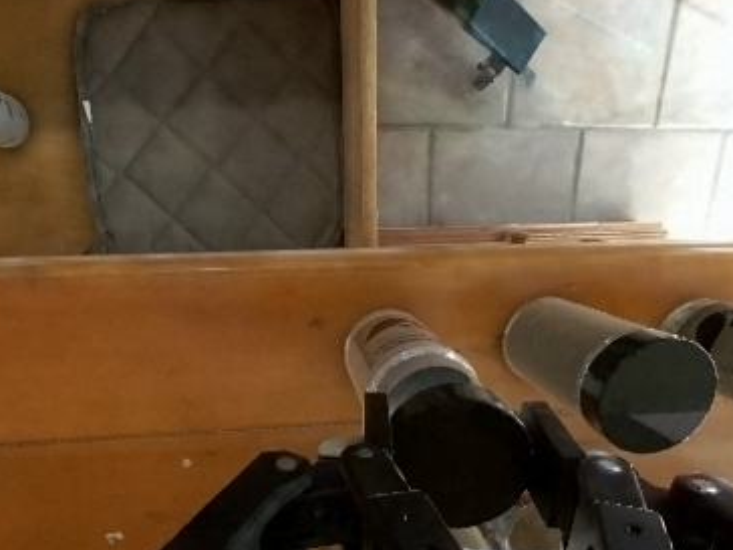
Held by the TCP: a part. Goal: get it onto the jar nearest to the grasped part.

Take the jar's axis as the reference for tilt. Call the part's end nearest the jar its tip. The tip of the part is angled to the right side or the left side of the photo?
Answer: It is angled to the right side.
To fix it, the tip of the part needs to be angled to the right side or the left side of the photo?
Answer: It needs to be angled to the left side.
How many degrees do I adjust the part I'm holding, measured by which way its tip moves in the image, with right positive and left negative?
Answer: -8.3°
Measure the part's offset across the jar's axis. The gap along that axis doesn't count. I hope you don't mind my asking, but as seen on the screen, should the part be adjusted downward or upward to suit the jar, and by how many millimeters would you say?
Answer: Upward, 2.1 mm
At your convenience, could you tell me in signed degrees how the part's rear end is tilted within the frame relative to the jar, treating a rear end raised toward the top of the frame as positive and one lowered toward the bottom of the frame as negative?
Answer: -3.9°
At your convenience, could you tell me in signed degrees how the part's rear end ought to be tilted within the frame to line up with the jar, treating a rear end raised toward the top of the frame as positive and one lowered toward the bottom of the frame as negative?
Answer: +3.9°
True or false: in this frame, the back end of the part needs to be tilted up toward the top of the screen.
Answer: True
